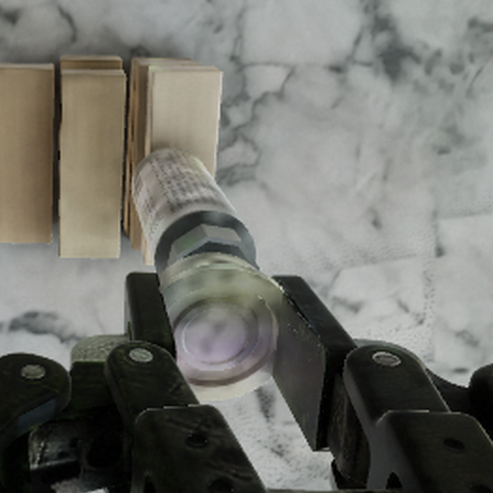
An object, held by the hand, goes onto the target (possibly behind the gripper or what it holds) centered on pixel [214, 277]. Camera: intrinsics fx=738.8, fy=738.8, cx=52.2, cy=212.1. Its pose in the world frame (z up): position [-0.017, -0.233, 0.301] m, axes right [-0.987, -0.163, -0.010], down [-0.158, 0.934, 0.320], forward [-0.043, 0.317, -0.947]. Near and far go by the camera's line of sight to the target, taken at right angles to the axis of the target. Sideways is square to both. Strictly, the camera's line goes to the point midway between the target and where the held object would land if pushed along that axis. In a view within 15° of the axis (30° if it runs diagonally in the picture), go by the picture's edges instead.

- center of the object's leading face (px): x=206, y=305
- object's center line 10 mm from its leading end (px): x=213, y=330
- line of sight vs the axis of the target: 26°
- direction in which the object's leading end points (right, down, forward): [0.01, -0.45, 0.89]
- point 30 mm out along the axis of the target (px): x=241, y=330
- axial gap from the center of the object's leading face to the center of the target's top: 23.5 mm
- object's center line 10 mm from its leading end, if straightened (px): x=214, y=325
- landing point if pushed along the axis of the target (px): x=189, y=265
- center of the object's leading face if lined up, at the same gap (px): x=234, y=317

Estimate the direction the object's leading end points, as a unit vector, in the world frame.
[0.02, -0.14, -0.99]

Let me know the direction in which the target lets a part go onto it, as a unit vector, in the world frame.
[0.00, 0.00, -1.00]

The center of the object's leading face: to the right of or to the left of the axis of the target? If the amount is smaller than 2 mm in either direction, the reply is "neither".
left

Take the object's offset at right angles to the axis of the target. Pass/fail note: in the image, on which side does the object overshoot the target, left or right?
Left

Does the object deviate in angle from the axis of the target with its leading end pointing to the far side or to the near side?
near side

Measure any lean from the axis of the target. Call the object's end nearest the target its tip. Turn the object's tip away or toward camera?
away

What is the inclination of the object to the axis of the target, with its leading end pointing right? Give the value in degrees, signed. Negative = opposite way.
4

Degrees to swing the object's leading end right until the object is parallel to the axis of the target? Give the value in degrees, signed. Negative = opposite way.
-4

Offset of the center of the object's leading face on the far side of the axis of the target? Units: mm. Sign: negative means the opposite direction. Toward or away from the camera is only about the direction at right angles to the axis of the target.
-6.0

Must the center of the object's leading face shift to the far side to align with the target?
yes

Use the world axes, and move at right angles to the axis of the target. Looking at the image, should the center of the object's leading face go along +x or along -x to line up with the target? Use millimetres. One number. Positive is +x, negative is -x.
-7.4
